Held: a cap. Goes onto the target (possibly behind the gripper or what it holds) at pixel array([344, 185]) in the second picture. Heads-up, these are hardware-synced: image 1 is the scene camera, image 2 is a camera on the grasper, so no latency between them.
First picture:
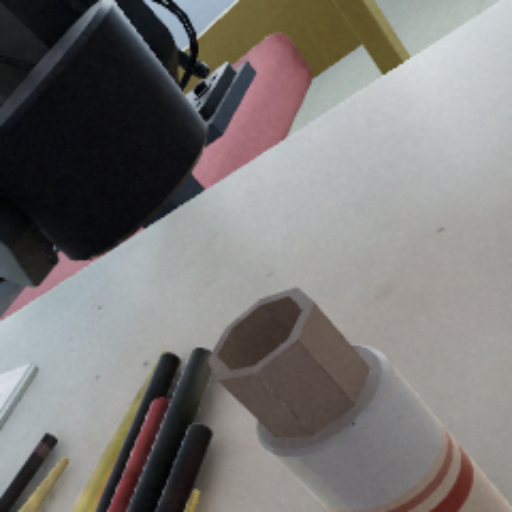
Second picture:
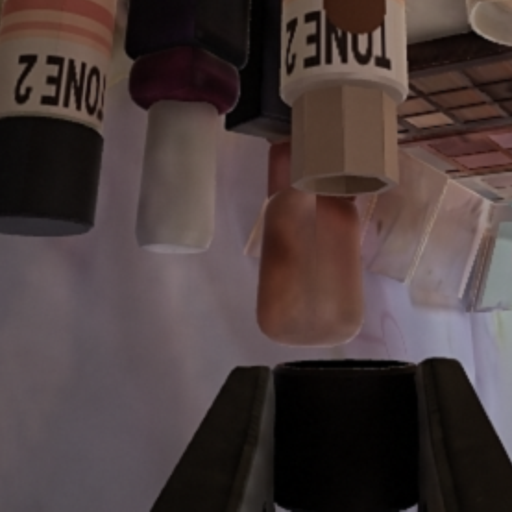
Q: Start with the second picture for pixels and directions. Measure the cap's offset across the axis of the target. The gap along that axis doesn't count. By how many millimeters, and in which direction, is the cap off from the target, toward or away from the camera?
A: 1.5 mm away from the camera
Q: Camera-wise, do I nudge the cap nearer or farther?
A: nearer
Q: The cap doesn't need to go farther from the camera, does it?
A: No, it doesn't.
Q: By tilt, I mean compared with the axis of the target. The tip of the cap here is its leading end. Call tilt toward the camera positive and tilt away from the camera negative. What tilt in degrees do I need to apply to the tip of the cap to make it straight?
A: -5°
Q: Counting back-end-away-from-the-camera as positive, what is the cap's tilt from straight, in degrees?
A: 5 degrees
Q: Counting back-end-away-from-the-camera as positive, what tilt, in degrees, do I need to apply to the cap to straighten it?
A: -5 degrees
